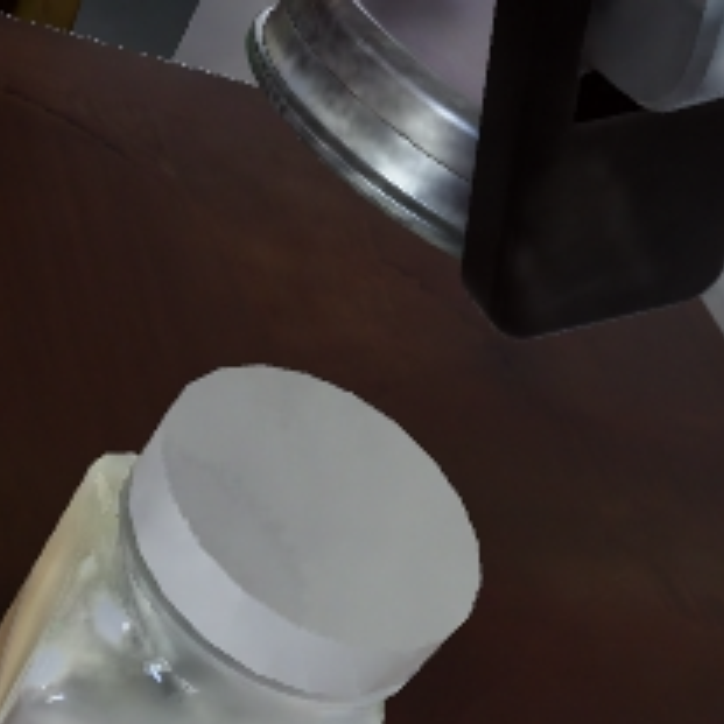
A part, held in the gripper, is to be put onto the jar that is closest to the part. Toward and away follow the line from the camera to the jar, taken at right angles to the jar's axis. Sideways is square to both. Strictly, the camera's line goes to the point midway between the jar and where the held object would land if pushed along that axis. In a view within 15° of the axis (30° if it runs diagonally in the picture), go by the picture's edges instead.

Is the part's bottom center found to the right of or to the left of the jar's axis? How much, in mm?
left, 10.5 mm
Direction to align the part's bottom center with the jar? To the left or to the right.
right
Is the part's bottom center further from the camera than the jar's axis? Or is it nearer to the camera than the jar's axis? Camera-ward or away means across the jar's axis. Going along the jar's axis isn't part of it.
further
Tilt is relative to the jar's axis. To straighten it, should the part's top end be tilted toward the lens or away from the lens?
Toward the lens, 6.6 degrees.
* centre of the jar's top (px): x=328, y=498
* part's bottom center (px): x=448, y=157
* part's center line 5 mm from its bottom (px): x=479, y=112
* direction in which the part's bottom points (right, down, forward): [-0.47, 0.66, 0.58]
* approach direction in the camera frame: [-0.45, 0.59, 0.67]
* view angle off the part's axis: 72.5°
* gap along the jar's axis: 34.1 mm
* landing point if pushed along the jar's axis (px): x=281, y=399
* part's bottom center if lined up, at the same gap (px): x=513, y=262
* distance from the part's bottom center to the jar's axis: 14.1 mm
